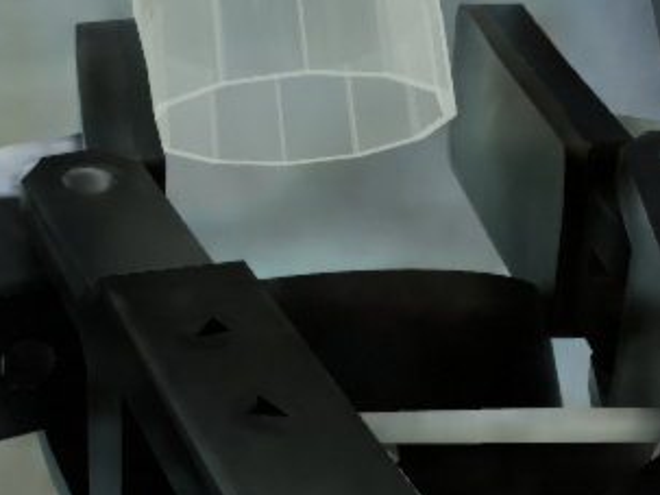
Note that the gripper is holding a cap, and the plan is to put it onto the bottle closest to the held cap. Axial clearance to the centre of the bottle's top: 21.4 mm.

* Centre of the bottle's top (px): [294, 123]
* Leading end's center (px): [337, 307]
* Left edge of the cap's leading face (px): [142, 319]
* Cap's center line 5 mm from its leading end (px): [342, 356]
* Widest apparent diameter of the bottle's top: 319 px
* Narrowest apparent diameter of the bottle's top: 91 px
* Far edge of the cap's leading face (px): [338, 336]
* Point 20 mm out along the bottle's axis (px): [311, 300]
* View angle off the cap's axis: 81°
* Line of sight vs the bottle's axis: 73°
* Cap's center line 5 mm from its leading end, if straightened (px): [342, 356]
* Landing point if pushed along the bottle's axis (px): [316, 114]
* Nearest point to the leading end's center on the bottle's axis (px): [313, 313]
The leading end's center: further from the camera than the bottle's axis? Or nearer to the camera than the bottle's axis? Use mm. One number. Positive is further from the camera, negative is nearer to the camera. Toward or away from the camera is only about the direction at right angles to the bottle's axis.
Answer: -3
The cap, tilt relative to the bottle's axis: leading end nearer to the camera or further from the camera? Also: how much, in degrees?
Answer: 0°
